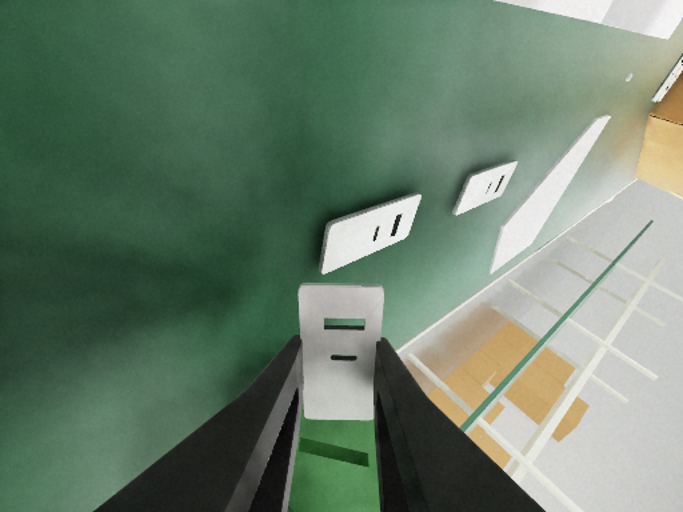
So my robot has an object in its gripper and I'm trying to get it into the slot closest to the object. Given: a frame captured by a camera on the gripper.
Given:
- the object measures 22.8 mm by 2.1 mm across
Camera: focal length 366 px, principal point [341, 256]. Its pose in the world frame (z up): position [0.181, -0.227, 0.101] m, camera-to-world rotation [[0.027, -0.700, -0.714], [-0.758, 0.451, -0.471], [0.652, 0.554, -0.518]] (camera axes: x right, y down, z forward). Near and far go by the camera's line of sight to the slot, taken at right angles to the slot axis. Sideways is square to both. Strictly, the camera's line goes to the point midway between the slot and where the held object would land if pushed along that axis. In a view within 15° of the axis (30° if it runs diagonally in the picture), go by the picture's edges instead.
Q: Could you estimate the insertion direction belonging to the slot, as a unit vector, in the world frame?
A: [-0.91, 0.41, 0.00]

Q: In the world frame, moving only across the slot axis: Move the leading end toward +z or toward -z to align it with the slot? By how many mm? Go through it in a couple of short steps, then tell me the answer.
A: Move to the right ≈ 4.2 mm, along [-0.15, -0.33, 0.93]
Move further from the camera ≈ 1.7 mm, along [-0.38, -0.85, -0.36]
z: 4.2 × 0.93 + 1.7 × -0.36 = 3.3 mm
So: 3.3 mm +z

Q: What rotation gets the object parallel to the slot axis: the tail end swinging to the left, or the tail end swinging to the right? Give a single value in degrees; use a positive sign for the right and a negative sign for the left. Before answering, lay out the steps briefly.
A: Leading end at [339, 417]
50 mm back along its center line: [341, 287]
If it were straight, that would be at [402, 299]
The difference has a component of 58.0 px to the left
At about 3.78 px/mm, that's 58.0 / 3.78 = 15.3 mm
Its tail end leans asin(15.3 / 50) = 18° that way, so its leading end points to the right
So: 18

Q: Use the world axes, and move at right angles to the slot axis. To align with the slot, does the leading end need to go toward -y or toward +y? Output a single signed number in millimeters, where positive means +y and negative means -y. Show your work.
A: Move to the right ≈ 4.2 mm, along [-0.15, -0.33, 0.93]
Move further from the camera ≈ 1.7 mm, along [-0.38, -0.85, -0.36]
y: 4.2 × -0.33 + 1.7 × -0.85 = -2.8 mm
So: -2.8

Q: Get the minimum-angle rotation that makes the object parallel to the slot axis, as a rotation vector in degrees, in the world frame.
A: [-6, -13, -12]
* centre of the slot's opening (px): [334, 452]
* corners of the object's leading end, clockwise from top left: [305, 413], [373, 415], [374, 420], [304, 419]
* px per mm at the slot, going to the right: 2.9
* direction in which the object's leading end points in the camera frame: [-0.01, 0.89, 0.46]
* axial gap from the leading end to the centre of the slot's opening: 17.9 mm
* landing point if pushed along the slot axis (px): [322, 448]
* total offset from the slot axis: 4.5 mm
